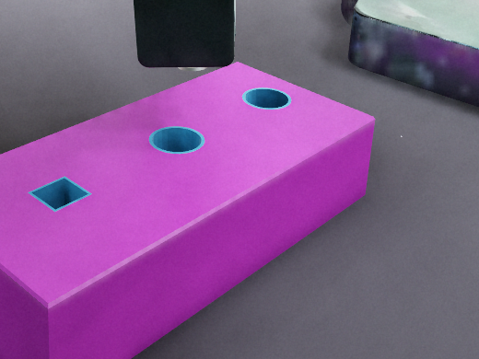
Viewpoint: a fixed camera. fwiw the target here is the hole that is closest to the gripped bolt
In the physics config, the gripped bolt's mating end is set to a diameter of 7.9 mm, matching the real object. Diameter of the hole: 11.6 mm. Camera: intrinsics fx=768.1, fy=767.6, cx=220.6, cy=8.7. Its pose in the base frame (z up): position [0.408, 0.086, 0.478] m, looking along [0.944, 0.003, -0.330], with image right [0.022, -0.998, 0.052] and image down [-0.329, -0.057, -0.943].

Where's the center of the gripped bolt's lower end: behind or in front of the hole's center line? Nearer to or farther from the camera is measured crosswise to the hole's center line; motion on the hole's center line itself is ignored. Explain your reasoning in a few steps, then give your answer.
Lower end at (193, 64), hole at (176, 139)
Gap along the axis ≈ 16.7 mm
Pushed straight in, it lands at (190, 127)
Its miss has a component of 13.0 px away from the viewer
Scale that way ≈ 2.01 px/mm
Offset = 13.0 / 2.01 = 6.5 mm
Final answer: Behind
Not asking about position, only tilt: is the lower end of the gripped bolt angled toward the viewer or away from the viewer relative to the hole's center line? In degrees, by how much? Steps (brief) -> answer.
If it were straight, the gripped bolt would be seen about 67° from end-on
It's seen about 67° from end-on
Its top leans 67 - 67 = 0°
Final answer: 0 degrees
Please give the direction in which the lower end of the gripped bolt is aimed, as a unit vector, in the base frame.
[0.00, -0.08, -1.00]
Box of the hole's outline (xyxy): [152, 127, 201, 152]
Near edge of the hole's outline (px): (176, 152)
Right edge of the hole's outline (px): (201, 140)
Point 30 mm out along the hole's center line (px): (181, 21)
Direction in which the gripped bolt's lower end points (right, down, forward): [0.03, 0.94, 0.33]
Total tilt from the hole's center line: 5 degrees
